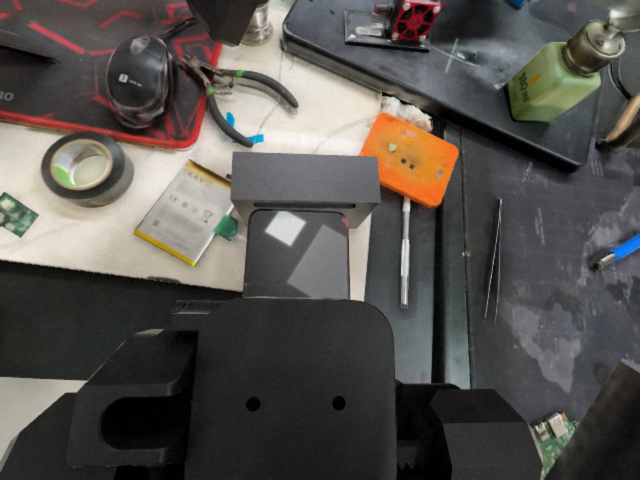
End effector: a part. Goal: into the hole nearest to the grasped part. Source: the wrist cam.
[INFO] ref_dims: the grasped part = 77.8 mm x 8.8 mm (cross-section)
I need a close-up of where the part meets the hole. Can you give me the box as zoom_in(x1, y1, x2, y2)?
zoom_in(180, 90, 410, 320)
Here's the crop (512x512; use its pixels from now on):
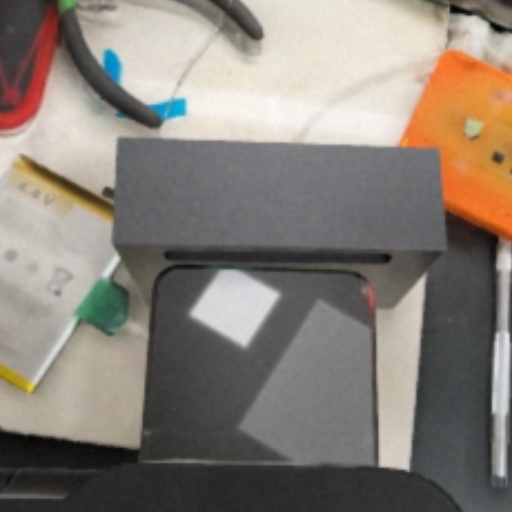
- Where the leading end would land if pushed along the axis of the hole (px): [265, 261]
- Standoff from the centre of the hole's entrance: 3 mm
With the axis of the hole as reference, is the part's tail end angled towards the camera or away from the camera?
Towards
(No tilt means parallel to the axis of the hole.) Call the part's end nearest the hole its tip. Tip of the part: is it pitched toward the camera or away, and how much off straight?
Away, 2.2°
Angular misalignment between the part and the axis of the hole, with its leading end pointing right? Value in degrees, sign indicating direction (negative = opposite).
+1.6
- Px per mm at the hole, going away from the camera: 1.0
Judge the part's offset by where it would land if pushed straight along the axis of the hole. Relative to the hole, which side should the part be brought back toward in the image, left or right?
Right
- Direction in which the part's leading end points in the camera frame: [0.00, -0.96, 0.27]
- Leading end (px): [265, 269]
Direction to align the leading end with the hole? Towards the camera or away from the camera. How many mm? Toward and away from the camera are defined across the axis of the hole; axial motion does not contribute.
Unclear from this view: somewhere between 12 mm towards and 2 mm towards. A closer look or another angle would help.
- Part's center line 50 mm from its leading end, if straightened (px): [266, 410]
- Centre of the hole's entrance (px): [279, 257]
